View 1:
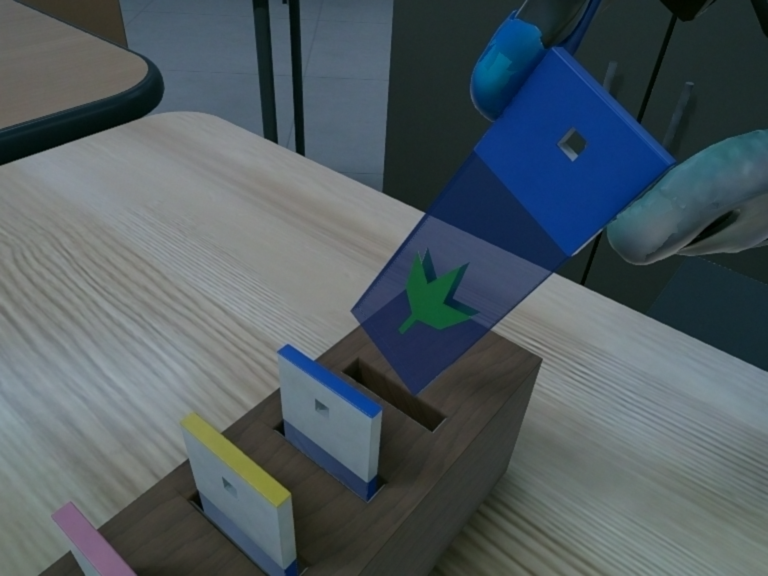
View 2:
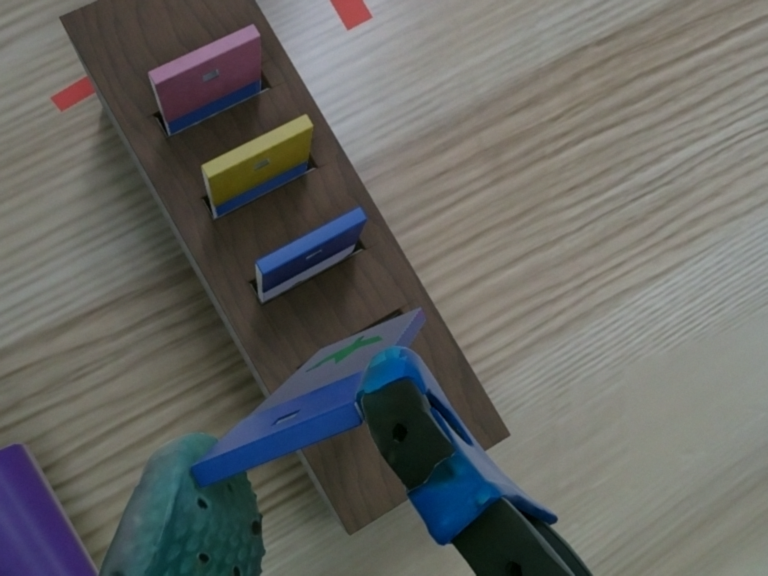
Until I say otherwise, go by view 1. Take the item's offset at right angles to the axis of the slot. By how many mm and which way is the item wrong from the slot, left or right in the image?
3.0 mm left
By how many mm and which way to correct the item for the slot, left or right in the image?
3.0 mm right
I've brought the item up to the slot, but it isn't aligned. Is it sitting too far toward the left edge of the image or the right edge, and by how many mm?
The left edge, 3.0 mm
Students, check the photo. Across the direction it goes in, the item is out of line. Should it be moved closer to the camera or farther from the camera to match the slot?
Closer
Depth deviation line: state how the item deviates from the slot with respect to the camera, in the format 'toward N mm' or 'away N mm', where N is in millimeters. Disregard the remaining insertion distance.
away 1.4 mm
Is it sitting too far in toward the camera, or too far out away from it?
Too far out away from it
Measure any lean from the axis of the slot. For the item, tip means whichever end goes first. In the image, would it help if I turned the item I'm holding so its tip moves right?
Yes
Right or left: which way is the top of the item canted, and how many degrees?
Right, 25 degrees
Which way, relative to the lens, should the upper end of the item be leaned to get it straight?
Away from the lens
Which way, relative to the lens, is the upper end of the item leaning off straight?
Toward the lens
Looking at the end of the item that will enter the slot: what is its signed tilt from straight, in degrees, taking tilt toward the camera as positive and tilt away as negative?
-8°
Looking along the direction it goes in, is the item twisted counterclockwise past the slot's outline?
No.
